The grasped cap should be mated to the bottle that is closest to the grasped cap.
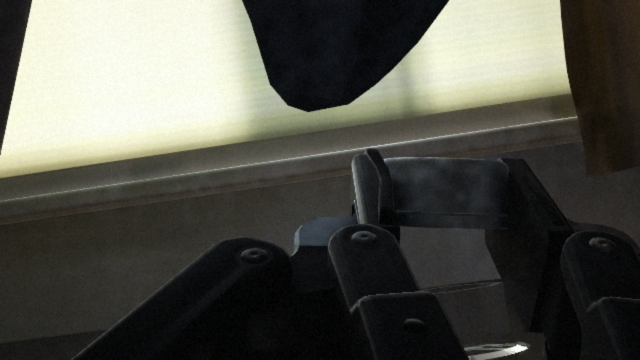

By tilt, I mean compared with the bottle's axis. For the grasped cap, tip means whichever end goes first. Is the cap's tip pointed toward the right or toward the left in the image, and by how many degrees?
Toward the left, 10°
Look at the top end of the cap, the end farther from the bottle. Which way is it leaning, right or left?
Right
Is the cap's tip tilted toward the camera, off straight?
No.
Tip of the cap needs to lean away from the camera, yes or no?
No
